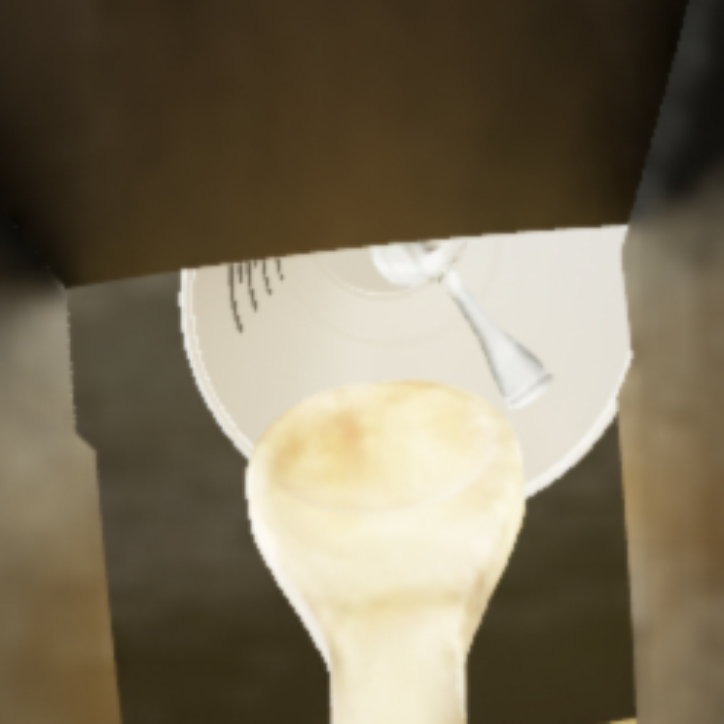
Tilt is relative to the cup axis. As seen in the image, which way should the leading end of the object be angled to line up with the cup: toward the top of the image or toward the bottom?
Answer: bottom
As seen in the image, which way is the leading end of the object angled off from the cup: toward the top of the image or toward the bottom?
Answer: top
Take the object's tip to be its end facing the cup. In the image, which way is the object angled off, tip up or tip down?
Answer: Tip up
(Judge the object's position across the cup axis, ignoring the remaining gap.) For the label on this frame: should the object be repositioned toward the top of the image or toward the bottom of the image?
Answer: Top
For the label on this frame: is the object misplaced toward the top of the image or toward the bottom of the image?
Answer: Bottom
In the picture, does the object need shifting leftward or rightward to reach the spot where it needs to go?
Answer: It needs shifting rightward.
